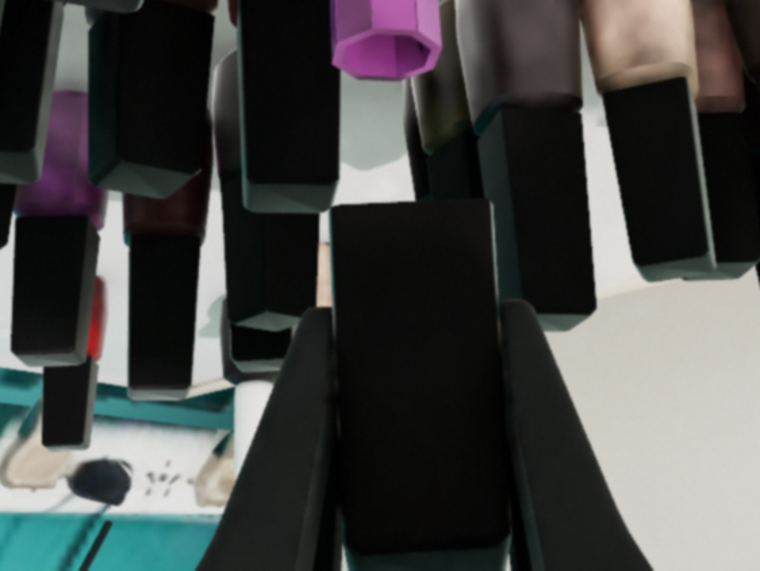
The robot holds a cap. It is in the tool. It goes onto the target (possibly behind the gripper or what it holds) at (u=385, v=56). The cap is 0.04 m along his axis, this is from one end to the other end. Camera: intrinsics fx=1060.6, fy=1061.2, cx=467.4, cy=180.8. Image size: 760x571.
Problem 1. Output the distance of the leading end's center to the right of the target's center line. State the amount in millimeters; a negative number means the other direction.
+2.0
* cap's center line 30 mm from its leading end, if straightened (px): (426, 495)
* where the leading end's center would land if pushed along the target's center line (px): (400, 54)

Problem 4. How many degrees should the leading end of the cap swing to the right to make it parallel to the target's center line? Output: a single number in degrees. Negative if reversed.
0

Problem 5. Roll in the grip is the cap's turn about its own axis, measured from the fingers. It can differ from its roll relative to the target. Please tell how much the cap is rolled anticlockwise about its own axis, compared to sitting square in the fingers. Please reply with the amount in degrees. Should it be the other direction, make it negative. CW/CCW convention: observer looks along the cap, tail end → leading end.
-1
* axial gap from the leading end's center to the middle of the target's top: 27.5 mm

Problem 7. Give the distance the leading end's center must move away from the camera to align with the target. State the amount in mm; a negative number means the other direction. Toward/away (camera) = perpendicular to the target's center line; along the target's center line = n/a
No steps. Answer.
+0.4
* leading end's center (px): (411, 247)
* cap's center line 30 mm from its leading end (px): (424, 478)

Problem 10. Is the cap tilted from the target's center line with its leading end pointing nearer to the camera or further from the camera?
further

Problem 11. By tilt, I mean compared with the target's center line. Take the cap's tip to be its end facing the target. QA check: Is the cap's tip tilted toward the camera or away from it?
The tip is tilted 15° away from the camera.
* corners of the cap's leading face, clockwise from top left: (326, 205), (493, 197), (486, 284), (338, 292)
